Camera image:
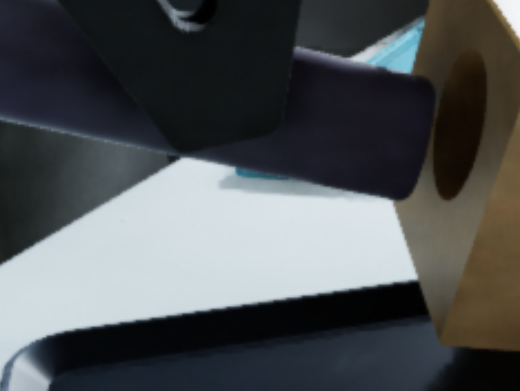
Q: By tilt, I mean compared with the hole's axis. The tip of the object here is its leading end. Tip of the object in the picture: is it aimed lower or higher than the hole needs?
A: lower

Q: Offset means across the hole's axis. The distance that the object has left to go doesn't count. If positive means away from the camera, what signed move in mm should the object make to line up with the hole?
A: -3 mm

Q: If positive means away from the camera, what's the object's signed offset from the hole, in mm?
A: +3 mm

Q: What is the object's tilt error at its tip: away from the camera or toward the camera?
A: The tip is off by 6° toward the camera.

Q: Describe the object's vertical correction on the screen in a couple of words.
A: Move it up

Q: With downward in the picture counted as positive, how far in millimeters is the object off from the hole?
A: +3 mm

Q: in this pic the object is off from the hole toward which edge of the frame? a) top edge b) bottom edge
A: b
